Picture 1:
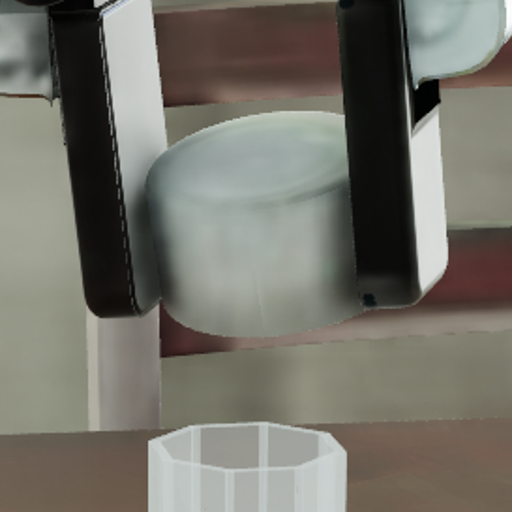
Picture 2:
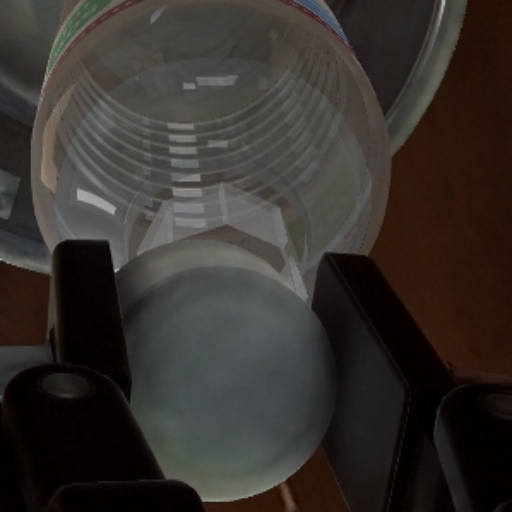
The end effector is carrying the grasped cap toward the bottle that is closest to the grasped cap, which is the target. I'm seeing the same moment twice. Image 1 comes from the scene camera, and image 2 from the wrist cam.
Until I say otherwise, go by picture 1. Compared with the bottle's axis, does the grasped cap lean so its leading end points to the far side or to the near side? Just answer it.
far side
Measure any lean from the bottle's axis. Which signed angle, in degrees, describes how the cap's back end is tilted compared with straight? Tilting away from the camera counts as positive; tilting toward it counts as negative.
-12°
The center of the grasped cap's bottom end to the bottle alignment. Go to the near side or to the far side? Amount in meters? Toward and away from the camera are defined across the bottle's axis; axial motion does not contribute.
far side, 0.003 m
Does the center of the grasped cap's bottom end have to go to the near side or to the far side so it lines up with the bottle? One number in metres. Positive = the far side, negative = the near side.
+0.003
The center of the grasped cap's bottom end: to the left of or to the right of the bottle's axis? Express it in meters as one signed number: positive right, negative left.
+0.004
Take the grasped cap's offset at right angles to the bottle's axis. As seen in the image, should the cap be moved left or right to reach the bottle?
Left
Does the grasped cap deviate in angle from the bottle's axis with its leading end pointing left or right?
right
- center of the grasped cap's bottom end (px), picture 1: (284, 282)
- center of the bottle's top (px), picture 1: (246, 446)
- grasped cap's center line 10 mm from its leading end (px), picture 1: (272, 208)
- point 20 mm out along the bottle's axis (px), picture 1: (248, 287)
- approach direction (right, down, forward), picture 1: [0.00, 0.97, 0.25]
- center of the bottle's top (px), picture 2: (221, 292)
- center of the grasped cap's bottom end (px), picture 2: (194, 350)
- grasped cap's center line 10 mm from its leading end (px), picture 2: (208, 372)
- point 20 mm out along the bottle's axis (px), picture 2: (230, 360)
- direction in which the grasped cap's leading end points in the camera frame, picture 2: [0.01, -0.12, 0.99]
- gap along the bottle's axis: 0.021 m
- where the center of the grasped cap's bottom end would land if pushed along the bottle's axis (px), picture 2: (189, 279)
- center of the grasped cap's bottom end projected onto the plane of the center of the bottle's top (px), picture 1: (282, 452)
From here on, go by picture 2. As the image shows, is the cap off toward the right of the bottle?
No
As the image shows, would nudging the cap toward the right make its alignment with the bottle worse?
No
